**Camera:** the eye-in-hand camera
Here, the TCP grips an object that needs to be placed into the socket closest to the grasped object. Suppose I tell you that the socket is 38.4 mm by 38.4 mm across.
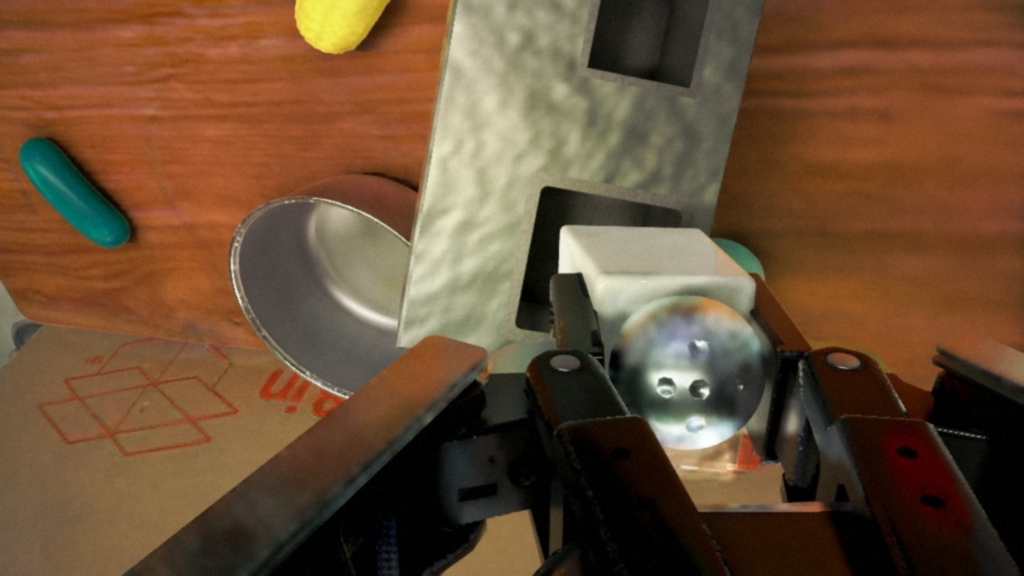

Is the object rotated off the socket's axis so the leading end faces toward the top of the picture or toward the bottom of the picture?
down
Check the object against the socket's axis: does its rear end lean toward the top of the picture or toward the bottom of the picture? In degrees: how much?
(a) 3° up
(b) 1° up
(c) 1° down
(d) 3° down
a
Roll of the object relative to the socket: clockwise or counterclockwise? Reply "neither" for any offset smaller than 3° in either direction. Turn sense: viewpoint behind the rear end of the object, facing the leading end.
counterclockwise
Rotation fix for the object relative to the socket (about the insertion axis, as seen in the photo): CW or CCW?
CW
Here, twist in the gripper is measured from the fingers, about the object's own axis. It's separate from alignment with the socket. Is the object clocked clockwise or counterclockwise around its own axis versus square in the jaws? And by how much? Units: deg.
clockwise, 2°
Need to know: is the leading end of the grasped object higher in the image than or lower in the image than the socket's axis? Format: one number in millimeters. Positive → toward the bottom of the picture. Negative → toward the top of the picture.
3.8
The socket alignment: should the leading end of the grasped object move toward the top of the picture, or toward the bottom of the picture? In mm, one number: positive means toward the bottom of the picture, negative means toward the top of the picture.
-3.8
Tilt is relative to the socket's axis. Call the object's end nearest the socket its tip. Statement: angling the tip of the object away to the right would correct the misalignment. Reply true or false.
false
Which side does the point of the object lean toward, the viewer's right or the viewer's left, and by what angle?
The viewer's right, 6°
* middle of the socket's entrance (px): (598, 269)
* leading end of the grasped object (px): (627, 296)
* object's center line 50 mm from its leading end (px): (665, 345)
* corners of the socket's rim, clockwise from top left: (541, 184), (683, 210), (651, 349), (513, 328)
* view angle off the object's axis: 13°
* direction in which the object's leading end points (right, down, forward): [-0.01, -0.17, 0.98]
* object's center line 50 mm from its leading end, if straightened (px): (693, 356)
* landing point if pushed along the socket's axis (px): (612, 283)
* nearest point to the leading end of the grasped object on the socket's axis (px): (612, 281)
